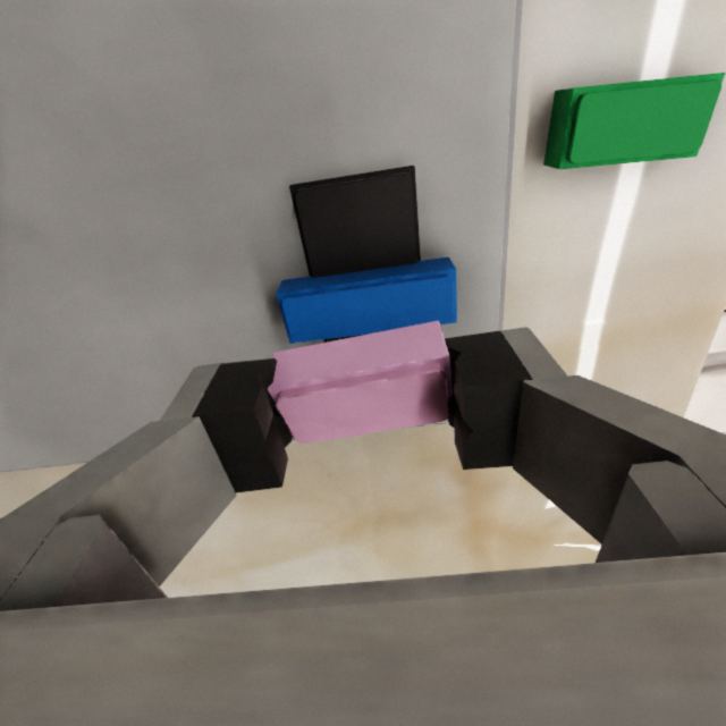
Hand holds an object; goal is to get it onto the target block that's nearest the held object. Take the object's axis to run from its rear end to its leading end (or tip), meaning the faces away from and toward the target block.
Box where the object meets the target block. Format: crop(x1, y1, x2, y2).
crop(180, 200, 510, 530)
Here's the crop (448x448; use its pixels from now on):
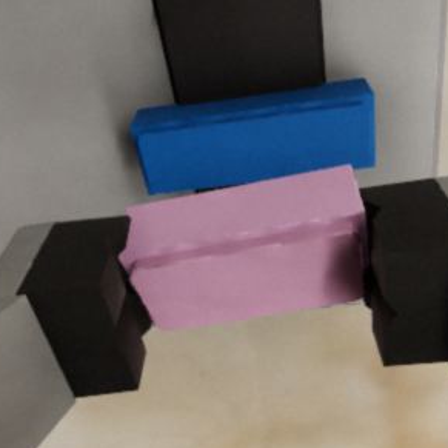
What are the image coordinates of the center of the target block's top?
(255, 151)
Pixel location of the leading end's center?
(247, 227)
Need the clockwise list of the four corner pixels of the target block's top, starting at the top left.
(133, 134), (371, 102), (372, 168), (150, 196)
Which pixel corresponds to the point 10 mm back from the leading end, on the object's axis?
(250, 278)
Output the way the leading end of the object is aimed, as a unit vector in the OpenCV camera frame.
[-0.04, -0.67, 0.74]
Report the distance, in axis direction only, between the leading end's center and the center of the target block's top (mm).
30.2
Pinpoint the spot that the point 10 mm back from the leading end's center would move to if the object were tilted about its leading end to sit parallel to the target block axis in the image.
(247, 268)
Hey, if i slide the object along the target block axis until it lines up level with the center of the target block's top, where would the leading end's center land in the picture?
(246, 143)
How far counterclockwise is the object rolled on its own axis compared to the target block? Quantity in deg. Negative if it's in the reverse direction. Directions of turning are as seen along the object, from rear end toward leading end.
4.5
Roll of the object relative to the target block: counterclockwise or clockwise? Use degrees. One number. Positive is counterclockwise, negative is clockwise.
4.5
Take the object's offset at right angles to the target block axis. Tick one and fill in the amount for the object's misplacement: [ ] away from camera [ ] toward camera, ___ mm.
Toward camera, 1.9 mm
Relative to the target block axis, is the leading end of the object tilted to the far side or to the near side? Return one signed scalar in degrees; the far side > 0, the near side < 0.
-9.7
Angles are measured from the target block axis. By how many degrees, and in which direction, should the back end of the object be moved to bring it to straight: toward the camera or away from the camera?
9.7°, toward the camera
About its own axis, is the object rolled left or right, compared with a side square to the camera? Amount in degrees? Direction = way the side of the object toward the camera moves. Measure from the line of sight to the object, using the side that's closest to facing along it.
10.2 deg left
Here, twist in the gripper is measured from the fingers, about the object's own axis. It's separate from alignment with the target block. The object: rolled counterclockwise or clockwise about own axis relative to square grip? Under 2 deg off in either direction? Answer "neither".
Counterclockwise
